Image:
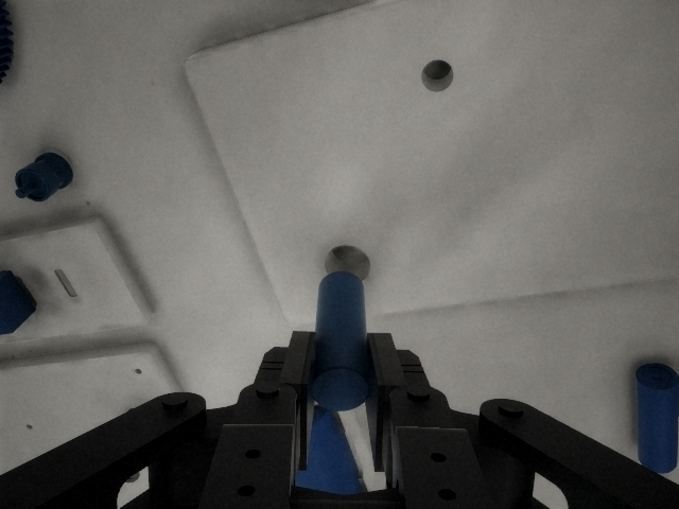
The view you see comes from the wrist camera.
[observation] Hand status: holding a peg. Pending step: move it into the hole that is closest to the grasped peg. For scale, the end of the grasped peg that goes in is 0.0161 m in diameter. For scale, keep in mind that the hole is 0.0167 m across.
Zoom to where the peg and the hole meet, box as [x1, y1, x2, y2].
[250, 210, 460, 420]
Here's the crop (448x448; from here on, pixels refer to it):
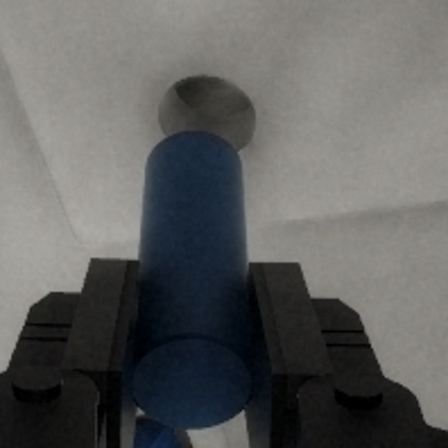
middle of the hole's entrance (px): (206, 118)
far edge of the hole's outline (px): (196, 157)

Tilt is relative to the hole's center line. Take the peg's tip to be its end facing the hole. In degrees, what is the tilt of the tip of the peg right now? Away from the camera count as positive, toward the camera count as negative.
+5.3°

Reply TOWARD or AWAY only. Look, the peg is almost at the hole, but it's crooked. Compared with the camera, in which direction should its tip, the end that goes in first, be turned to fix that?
TOWARD

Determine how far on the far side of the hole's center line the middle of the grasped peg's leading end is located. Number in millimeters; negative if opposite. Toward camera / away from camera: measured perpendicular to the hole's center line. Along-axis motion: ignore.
2.3

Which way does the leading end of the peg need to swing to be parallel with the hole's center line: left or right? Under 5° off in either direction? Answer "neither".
right

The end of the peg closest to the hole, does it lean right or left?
It leans left.
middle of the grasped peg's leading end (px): (193, 171)
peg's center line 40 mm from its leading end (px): (193, 330)
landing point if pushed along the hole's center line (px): (204, 129)
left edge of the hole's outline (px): (158, 106)
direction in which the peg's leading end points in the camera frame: [0.01, -0.47, 0.88]
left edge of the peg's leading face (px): (145, 162)
